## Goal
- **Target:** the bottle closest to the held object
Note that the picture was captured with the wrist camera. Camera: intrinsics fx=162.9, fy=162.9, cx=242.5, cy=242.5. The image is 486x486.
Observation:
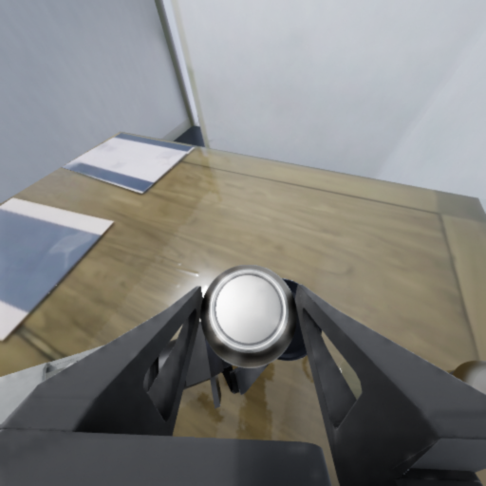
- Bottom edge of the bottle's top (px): x=288, y=361
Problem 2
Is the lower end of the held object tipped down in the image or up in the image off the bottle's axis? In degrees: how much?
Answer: Down, 1 deg
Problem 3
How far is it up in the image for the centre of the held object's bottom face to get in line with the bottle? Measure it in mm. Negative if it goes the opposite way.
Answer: 0.0
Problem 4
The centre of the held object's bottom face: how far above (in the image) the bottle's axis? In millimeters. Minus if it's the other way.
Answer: 0.0
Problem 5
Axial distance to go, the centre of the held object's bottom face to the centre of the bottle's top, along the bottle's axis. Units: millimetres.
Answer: Hard to tell when looking along the axis: probably 12 to 28 mm. A look from the side would settle it.
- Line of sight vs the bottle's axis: 13 deg
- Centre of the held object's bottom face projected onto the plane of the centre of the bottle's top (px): x=249, y=314
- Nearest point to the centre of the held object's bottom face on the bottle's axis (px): x=286, y=309
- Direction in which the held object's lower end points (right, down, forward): [0.04, 0.56, 0.83]
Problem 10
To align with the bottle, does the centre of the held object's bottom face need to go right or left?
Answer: Right
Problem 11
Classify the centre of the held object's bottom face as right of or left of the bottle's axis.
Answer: Left
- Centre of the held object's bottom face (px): x=248, y=309
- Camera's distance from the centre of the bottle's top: 14.2 cm
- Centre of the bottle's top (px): x=282, y=314
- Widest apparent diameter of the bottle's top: 86 px
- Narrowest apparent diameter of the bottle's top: 74 px
